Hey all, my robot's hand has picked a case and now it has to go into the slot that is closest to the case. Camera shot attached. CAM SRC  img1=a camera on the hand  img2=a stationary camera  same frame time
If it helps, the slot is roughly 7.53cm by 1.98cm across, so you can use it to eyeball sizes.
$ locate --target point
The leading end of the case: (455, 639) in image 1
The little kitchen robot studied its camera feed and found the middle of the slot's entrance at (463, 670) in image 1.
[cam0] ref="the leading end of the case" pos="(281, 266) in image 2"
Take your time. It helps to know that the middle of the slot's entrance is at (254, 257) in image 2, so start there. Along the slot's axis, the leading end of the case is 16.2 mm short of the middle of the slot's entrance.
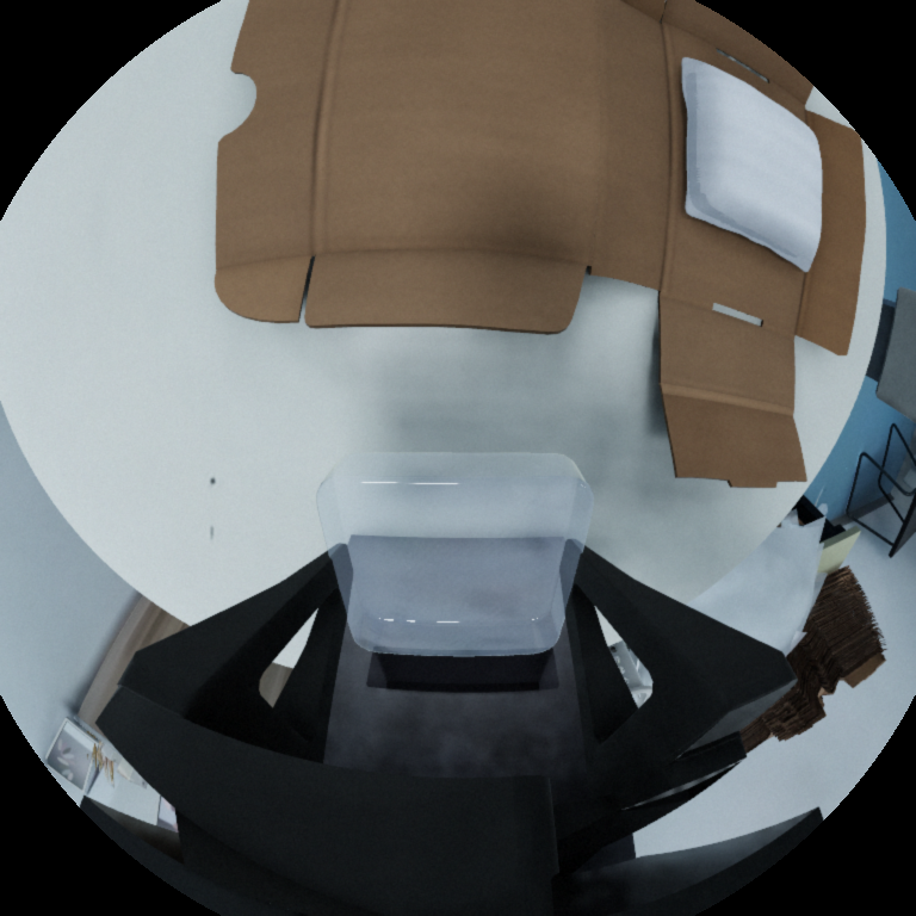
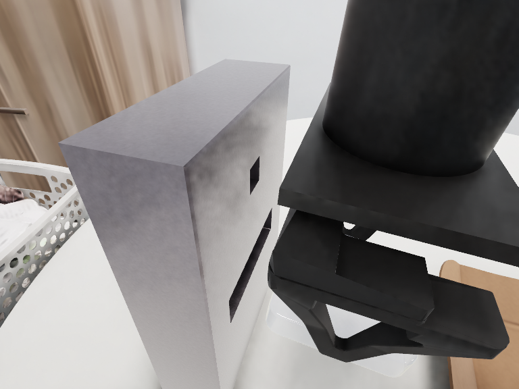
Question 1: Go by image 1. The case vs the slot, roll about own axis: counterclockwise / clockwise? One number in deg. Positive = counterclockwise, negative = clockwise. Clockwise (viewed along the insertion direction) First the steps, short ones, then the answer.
Across its leading end, its midline runs from (370, 635) to (541, 636)
Matched to the slot, that would run from (370, 634) to (541, 637)
So it's rolled about 1° counterclockwise
Answer: 1
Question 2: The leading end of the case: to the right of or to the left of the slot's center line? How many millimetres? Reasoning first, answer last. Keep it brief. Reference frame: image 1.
Leading end at (455, 639), slot at (463, 670)
Gap along the axis ≈ 16.2 mm
Pushed straight in, it lands at (456, 658)
Its miss has a component of 6.8 px left
Scale that way ≈ 2.5 px/mm
Offset = 6.8 / 2.5 = 2.7 mm
Answer: 2.7 mm left
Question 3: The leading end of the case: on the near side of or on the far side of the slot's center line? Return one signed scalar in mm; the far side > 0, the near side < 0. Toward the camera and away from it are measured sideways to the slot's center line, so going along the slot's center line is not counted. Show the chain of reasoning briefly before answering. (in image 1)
Image 1: leading end at (455, 639), slot at (463, 670)
Image 2: leading end at (281, 266), slot at (254, 257)
Let g be the gap along the axis, d the offset away from image 1's camera, and s the offset to the right in image 1
s ≈ -2.7 mm
In image 1 it looks 12.0 mm out along the axis: 0.43 g + 0.9 d + 0.02 s = 12.0
In image 2 it looks 17.1 mm out along the axis: 0.98 g + 0.16 d - 0.13 s = 17.1
Solving: g = 16.2 mm, d = 5.7 mm
Answer: 5.7
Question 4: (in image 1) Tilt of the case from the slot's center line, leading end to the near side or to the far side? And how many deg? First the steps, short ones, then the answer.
Leading end at (455, 639)
50 mm back along its center line: (454, 534)
If it were straight, that would be at (453, 546)
The difference has a component of 13.1 px to the far side
At about 2.45 px/mm, that's 13.1 / 2.45 = 5.3 mm
Its rear end leans asin(5.3 / 50) = 6° that way, so its leading end points to the near side
Answer: 6° to the near side
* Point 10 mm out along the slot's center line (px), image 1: (463, 659)
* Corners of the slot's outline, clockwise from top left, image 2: (272, 206), (271, 228), (230, 324), (228, 300)
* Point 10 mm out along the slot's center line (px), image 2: (270, 261)
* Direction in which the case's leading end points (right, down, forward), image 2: [-0.94, -0.28, 0.18]
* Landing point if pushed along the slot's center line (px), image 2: (255, 260)
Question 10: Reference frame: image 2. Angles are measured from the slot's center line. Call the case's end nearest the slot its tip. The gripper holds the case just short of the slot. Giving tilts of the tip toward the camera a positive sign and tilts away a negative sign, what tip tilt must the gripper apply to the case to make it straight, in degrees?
-5°
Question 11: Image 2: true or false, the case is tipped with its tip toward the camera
true
